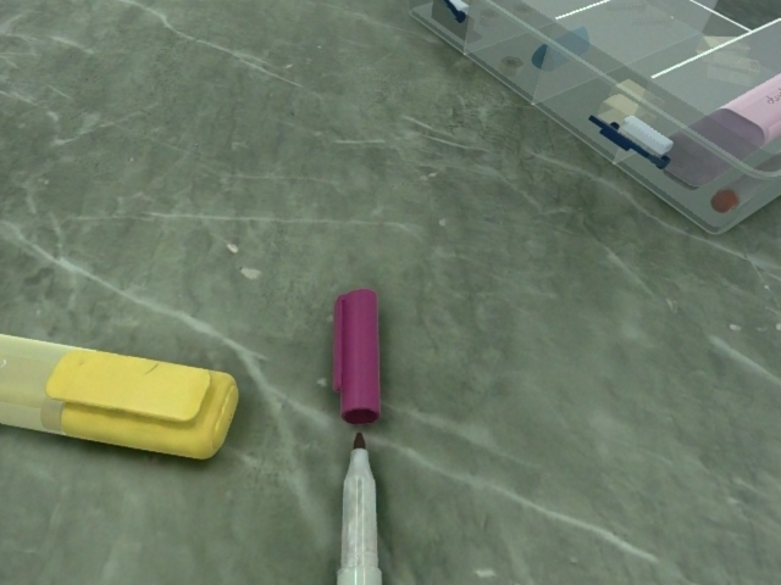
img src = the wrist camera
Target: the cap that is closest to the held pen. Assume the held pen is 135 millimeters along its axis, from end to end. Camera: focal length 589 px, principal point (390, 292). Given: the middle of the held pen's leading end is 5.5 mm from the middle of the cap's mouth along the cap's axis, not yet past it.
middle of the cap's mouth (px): (360, 416)
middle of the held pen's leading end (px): (359, 432)
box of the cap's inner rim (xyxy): [343, 409, 377, 423]
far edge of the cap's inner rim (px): (360, 424)
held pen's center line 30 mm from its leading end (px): (359, 549)
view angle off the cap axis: 64 degrees
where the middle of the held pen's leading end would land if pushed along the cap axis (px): (359, 414)
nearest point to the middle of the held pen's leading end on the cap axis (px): (361, 435)

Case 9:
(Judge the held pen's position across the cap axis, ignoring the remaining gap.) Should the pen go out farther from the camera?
Yes

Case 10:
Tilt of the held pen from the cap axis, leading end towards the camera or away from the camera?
away

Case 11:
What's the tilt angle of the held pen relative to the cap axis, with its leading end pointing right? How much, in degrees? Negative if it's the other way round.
1
